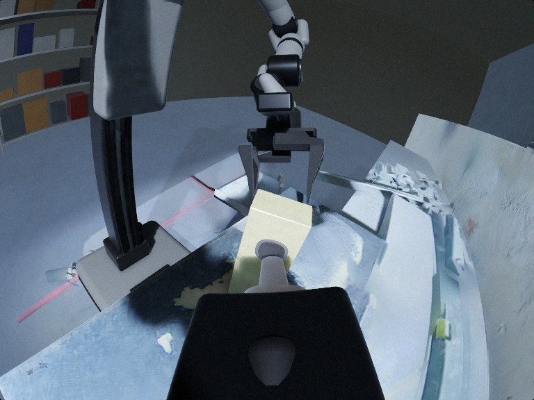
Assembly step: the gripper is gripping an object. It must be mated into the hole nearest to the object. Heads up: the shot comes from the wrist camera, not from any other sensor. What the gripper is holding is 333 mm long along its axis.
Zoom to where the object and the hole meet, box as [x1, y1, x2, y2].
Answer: [220, 210, 320, 310]
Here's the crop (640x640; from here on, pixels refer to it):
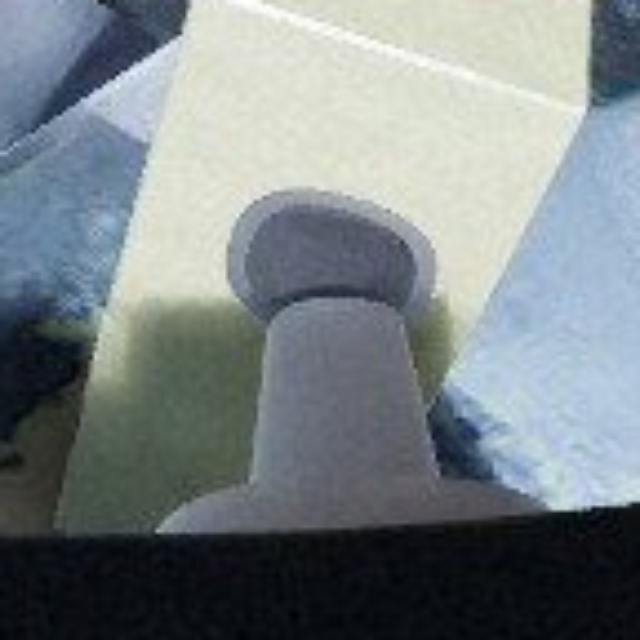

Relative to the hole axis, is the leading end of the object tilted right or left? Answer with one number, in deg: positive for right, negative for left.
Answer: -14

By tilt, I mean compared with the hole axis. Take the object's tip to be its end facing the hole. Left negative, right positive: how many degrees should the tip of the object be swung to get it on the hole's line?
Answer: 14°

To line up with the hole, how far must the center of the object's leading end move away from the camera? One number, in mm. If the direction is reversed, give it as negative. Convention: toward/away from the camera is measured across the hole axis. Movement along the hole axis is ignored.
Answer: -2.3

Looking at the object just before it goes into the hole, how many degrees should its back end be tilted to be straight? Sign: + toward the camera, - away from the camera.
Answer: +12°

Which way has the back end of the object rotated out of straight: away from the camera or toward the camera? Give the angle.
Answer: Away from the camera, 12°

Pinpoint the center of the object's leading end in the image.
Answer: (334, 331)

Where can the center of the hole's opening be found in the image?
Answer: (329, 270)

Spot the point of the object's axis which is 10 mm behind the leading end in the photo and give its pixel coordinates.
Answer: (338, 404)

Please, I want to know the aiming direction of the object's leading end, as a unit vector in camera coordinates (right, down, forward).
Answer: [-0.04, -0.71, 0.71]

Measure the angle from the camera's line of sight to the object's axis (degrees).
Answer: 61°

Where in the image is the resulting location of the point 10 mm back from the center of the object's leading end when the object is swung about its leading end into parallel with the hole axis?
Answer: (320, 392)

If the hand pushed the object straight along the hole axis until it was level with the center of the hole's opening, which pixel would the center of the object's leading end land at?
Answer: (344, 286)
